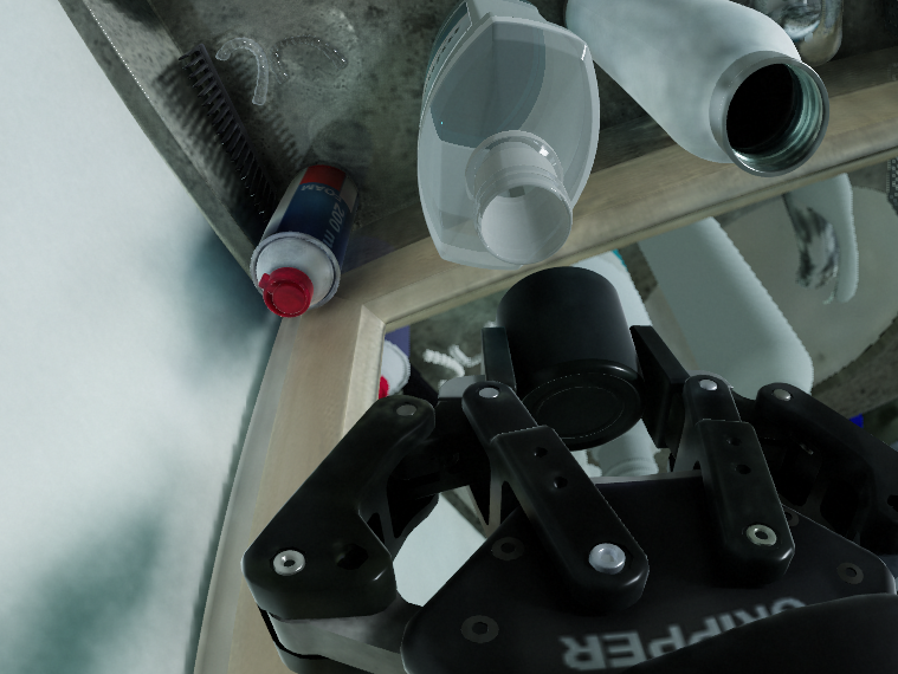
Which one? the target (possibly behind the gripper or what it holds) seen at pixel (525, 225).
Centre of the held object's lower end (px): (558, 314)
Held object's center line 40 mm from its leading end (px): (577, 412)
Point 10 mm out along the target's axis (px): (528, 240)
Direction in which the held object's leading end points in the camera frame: [-0.05, -0.74, 0.68]
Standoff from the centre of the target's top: 32.7 mm
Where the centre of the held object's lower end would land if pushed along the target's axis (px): (544, 260)
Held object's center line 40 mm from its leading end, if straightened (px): (581, 404)
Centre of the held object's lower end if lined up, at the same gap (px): (538, 277)
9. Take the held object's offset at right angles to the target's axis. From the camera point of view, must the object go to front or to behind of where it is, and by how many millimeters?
To front, 16.5 mm
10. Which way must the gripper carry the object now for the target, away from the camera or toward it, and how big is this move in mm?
Toward the camera, 16.5 mm.
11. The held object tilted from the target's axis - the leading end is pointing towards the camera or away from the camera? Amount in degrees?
Towards, 4°
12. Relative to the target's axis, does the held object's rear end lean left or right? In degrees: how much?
Left, 2°
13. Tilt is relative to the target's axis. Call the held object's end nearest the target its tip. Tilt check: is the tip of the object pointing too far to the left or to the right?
right
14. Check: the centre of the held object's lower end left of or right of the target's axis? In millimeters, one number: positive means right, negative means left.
3.4
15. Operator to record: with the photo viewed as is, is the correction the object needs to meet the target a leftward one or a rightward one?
Leftward
